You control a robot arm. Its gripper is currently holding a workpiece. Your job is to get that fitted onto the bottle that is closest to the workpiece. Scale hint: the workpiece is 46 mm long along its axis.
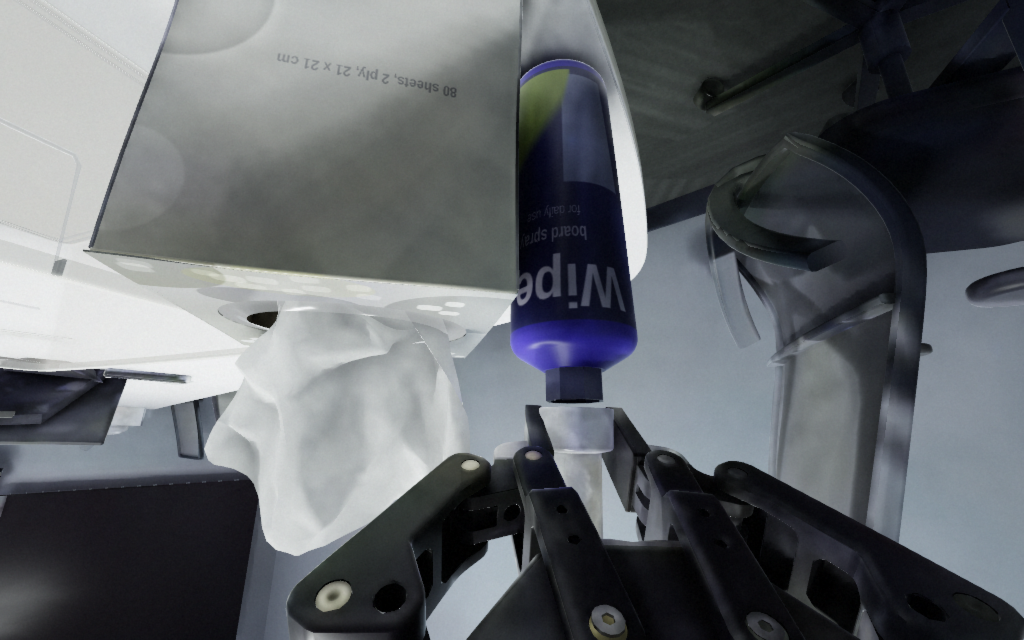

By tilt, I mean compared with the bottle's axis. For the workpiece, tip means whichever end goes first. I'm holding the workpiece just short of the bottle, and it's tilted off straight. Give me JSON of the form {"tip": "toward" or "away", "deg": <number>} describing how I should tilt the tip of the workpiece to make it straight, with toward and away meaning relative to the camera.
{"tip": "away", "deg": 2}

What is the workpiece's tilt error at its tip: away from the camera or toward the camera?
The tip is off by 2° toward the camera.
